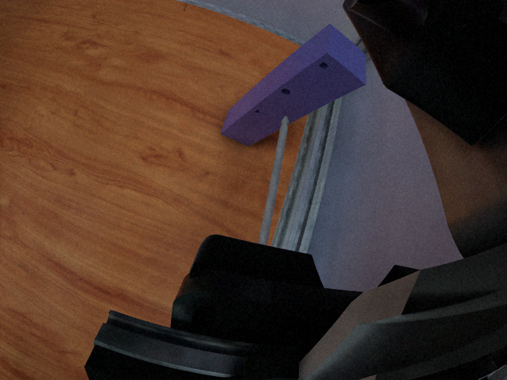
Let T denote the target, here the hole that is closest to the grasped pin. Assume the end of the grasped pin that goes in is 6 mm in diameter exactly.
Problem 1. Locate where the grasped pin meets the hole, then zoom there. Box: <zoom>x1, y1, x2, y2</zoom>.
<zoom>240, 70, 340, 170</zoom>
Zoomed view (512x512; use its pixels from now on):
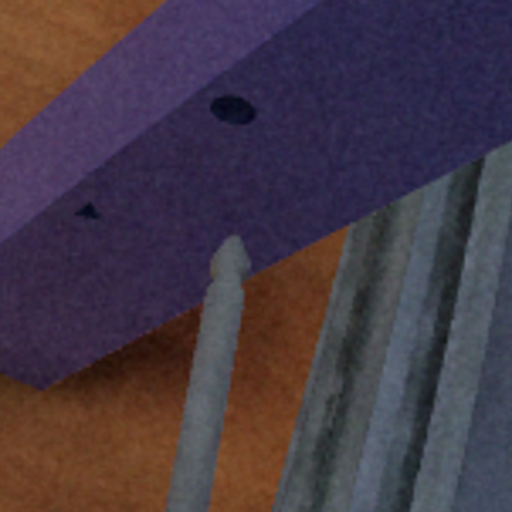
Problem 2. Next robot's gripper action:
Swing the grasped pin's rear end 9° away from the viewer, pivoting on its leading end. Move the grasped pin 4.7 mm to the left and 8.6 mm toward the viewer. Then slide it straight in.
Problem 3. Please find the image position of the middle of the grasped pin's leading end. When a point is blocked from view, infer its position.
(234, 238)
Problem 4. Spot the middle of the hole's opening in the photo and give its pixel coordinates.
(233, 110)
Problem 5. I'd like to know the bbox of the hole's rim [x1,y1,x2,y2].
[210, 95, 256, 125]
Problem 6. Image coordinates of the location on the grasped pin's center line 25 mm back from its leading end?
(213, 360)
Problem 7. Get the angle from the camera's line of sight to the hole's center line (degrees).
52
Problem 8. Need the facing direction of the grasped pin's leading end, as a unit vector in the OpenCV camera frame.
[0.20, -0.89, 0.41]
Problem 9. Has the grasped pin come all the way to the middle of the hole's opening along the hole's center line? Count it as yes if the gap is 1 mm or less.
no
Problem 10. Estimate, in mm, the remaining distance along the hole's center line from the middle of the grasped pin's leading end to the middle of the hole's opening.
19.1 mm
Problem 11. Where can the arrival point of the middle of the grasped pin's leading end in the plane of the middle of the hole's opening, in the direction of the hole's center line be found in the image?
(254, 147)
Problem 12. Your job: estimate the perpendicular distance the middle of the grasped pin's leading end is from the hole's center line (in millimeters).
9.8
